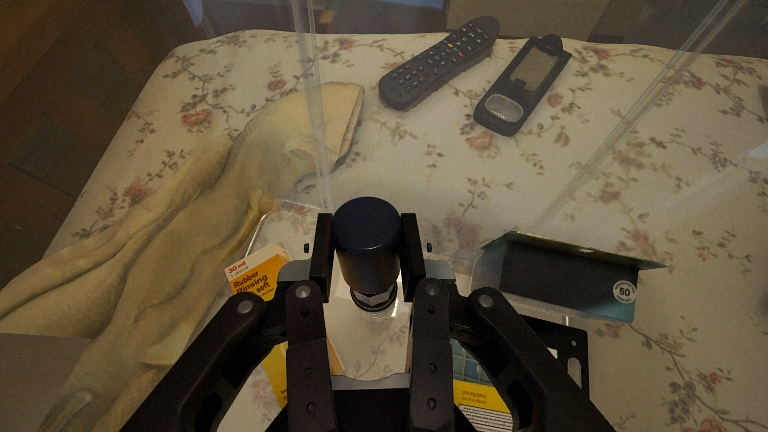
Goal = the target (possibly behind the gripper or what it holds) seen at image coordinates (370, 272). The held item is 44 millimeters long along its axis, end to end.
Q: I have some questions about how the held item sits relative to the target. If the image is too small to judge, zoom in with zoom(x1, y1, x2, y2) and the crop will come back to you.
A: zoom(300, 170, 420, 290)
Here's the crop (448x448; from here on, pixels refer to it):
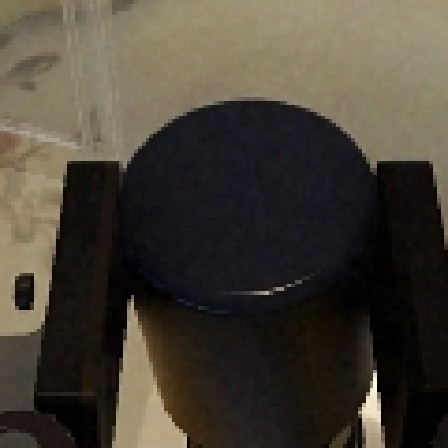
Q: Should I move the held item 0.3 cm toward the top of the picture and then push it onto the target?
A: No. That move goes the wrong way. Tilt the held item's upper end 13° toward the bottom of the picture, pivoting on its leading end. Shift the held item 0.3 cm toward the bottom of the picture. Then guide it straight on.
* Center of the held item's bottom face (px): (265, 359)
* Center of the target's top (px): (264, 384)
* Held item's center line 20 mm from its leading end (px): (257, 291)
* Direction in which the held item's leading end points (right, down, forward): [0.03, 0.61, 0.79]
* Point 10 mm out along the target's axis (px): (261, 368)
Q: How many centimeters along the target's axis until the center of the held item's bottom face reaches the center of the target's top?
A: Can't tell exactly when looking along the axis: roughly 0 to 1.6 cm. A look from the side would help.
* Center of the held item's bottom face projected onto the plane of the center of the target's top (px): (266, 366)
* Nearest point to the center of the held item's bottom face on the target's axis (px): (263, 377)
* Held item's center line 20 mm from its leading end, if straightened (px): (258, 321)
